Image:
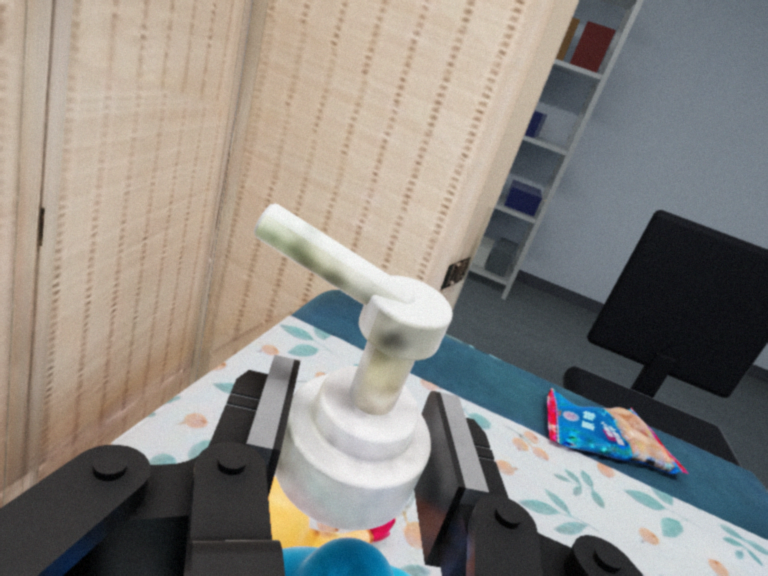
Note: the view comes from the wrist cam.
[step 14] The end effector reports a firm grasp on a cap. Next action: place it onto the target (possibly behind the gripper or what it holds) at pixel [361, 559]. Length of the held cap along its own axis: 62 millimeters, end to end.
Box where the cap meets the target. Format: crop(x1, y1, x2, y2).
crop(110, 216, 470, 576)
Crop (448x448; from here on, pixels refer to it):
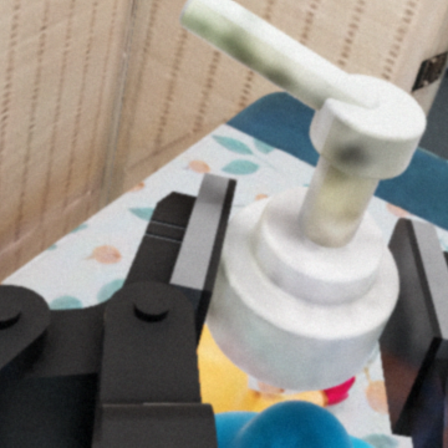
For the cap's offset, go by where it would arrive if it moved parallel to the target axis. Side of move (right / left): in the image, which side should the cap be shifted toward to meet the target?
Right
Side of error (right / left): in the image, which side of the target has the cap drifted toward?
Left
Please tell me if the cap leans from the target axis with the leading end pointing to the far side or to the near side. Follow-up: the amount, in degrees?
Far side, 7°
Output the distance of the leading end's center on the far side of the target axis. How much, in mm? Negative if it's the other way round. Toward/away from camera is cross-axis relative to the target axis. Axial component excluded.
-6.3
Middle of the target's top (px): [312, 427]
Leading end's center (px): [290, 312]
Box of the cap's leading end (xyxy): [202, 246, 374, 394]
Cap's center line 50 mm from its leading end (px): [371, 117]
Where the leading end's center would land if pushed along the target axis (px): [248, 422]
